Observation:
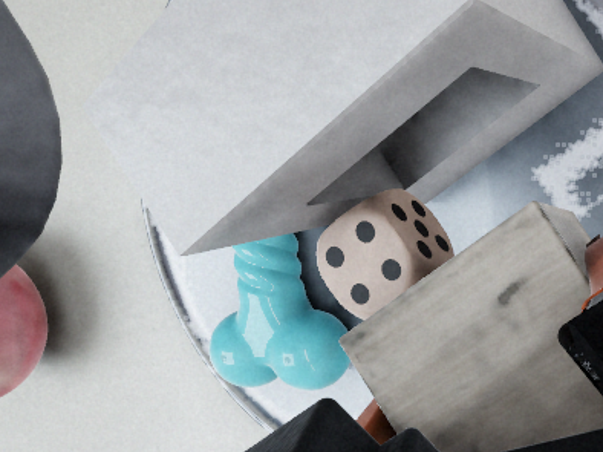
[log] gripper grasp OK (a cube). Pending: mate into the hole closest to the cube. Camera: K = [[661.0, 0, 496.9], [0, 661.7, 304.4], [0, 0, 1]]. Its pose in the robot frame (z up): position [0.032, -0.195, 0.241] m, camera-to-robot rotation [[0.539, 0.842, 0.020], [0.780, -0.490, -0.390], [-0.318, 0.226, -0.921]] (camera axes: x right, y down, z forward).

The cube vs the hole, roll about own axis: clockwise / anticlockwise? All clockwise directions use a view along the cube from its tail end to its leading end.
Clockwise
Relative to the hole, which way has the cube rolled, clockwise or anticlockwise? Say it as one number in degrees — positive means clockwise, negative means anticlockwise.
9
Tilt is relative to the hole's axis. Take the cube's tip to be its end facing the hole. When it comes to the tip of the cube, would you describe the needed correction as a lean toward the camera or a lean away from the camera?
Toward
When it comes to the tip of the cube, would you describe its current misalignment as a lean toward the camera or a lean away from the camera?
Away
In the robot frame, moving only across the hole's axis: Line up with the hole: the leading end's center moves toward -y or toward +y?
+y
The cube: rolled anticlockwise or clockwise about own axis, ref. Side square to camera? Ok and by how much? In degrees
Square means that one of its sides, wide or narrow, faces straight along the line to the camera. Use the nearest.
Anticlockwise, 16 deg
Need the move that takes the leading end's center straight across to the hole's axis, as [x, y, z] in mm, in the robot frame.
[0.0, 1.4, -20.5]
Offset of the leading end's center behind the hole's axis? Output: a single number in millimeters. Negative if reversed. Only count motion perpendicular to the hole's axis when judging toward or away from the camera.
-18.5
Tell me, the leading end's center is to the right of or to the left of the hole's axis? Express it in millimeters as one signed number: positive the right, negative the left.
-8.9
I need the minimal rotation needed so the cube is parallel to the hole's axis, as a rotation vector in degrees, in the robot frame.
[0, 4, -2]
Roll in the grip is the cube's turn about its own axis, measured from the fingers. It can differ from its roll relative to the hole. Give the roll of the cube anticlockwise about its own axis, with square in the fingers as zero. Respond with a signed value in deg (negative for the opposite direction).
-2
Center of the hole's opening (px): (431, 141)
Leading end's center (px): (467, 267)
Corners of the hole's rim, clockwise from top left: (302, 206), (471, 66), (541, 85), (405, 190)
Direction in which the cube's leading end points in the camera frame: [-0.54, -0.84, 0.06]
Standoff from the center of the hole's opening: 32.3 mm
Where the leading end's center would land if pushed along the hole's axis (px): (389, 144)
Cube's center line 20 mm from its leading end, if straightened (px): (515, 342)
